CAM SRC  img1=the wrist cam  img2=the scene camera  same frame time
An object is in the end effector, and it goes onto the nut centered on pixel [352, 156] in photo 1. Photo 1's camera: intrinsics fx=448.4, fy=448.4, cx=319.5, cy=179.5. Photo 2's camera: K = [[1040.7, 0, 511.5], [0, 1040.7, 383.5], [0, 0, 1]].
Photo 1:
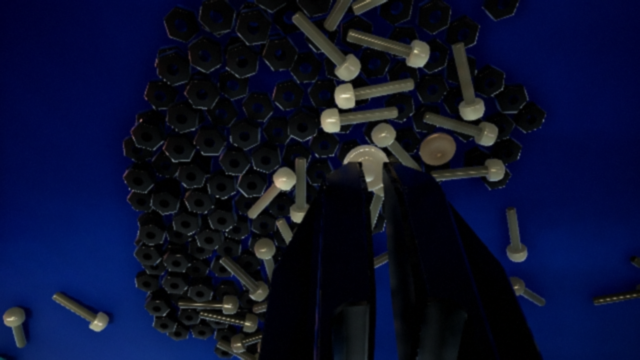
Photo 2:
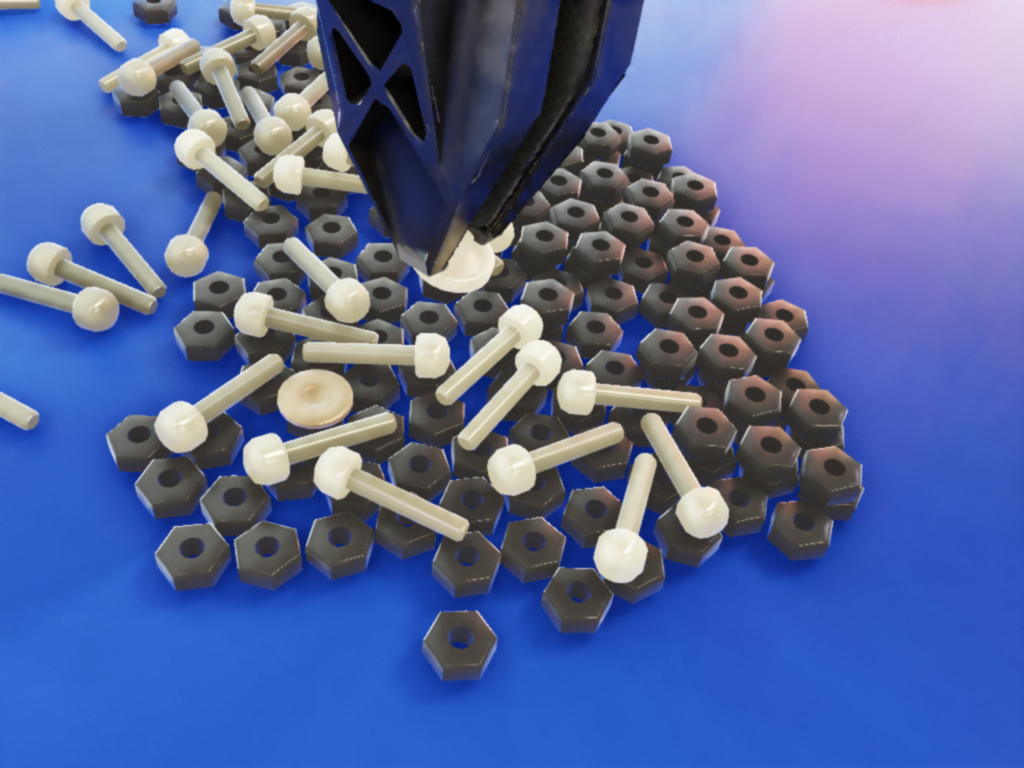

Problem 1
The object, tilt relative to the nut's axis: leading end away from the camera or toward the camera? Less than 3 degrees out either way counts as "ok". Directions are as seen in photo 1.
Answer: Away
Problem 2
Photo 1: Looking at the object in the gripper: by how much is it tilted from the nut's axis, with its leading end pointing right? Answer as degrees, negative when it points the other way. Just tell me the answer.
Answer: 1
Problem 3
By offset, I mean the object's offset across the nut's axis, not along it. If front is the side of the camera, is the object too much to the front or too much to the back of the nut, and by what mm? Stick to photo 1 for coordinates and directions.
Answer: Too much to the front, 4.6 mm.
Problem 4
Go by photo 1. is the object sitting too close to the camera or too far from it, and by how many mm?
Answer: too close to the camera, 4.6 mm
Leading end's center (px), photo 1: (366, 167)
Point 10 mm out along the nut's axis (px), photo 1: (356, 174)
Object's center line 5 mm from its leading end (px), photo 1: (367, 173)
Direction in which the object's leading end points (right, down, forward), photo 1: [0.02, -0.34, 0.94]
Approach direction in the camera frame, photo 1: [-0.04, -0.53, 0.85]
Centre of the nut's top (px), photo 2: (429, 317)
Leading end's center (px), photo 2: (450, 260)
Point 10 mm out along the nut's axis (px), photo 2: (432, 265)
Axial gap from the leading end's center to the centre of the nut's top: 15.1 mm
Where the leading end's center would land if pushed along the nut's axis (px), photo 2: (445, 340)
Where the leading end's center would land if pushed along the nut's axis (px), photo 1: (359, 140)
